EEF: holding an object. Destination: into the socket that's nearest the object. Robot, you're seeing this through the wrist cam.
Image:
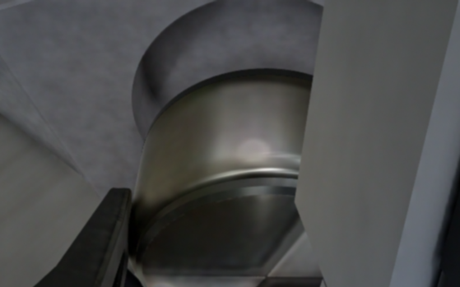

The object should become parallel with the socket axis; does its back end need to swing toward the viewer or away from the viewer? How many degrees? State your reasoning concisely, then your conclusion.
If it were straight, the object would be seen about 44° from end-on
It's seen about 46° from end-on
Its back end leans 46 - 44 = 2° away from the viewer, so its leading end points toward the viewer
Answer: 2 degrees toward
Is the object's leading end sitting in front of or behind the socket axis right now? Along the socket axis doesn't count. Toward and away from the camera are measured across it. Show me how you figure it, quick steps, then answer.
Leading end at (263, 166), socket at (260, 113)
Gap along the axis ≈ 4.5 mm
Pushed straight in, it lands at (263, 156)
Its miss has a component of 42.9 px away from the viewer
Scale that way ≈ 2.61 px/mm
Offset = 42.9 / 2.61 = 16.4 mm
Answer: Behind
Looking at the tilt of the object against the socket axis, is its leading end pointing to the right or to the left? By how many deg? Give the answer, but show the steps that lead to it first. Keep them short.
Leading end at (263, 166)
30 mm back along its center line: (265, 249)
If it were straight, that would be at (266, 246)
The difference has a component of 0.7 px to the left
At about 3.89 px/mm, that's 0.7 / 3.89 = 0.2 mm
Its back end leans asin(0.2 / 30) = 0° that way
Answer: 0 degrees
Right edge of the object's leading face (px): (382, 162)
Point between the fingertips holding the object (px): (267, 211)
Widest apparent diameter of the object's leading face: 241 px
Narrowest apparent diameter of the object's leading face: 169 px
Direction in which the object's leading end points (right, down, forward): [-0.02, -0.71, 0.70]
